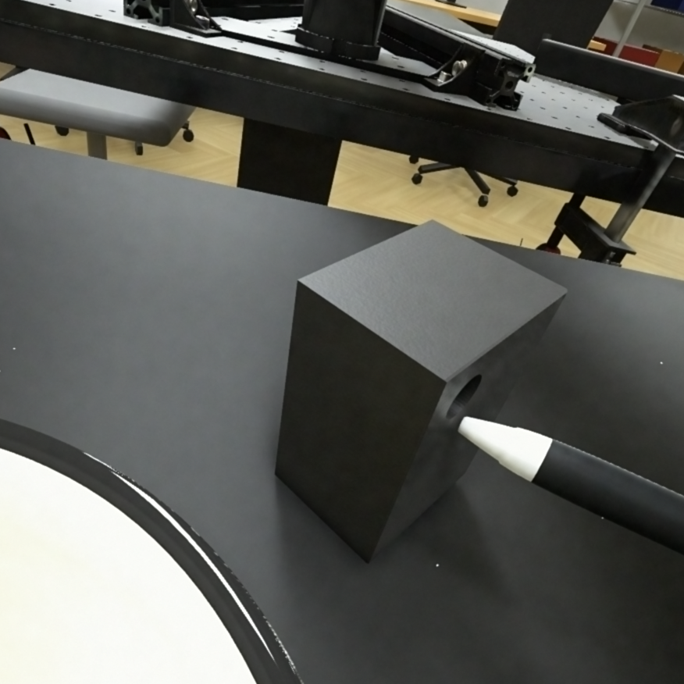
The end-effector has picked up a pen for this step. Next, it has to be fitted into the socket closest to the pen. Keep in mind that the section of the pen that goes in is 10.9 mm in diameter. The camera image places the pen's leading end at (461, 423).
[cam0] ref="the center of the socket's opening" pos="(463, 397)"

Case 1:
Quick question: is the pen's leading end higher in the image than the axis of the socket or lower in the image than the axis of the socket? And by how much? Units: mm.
5.1 mm lower

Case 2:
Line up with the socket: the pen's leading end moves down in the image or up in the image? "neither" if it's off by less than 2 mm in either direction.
up

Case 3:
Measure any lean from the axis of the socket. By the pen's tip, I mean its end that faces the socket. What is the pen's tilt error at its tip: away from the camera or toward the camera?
The tip is off by 6° toward the camera.

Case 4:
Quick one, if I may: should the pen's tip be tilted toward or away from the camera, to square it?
Away

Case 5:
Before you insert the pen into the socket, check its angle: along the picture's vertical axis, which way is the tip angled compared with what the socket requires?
Down

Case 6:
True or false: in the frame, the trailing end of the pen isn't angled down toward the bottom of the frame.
True

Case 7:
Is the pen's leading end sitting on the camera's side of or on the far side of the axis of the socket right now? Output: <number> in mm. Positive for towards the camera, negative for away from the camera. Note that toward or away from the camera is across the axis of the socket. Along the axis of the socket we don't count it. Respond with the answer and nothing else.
-8.0

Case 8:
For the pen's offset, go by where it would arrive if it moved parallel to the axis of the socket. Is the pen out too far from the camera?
Yes

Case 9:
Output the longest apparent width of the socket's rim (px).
56

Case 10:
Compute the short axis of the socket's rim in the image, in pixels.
13

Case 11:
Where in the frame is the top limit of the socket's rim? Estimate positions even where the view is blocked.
(481, 374)

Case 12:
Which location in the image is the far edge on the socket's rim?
(468, 401)

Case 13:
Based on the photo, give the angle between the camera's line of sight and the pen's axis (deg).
85

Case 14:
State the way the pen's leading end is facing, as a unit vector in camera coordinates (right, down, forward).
[-0.83, -0.41, 0.38]

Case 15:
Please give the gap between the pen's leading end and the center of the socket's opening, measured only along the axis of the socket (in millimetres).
1.4

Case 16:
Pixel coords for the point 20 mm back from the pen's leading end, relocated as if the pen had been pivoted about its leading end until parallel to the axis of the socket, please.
(539, 479)

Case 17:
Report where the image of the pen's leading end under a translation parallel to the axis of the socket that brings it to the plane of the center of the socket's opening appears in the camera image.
(456, 420)

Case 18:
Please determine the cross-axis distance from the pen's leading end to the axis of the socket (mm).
9.5
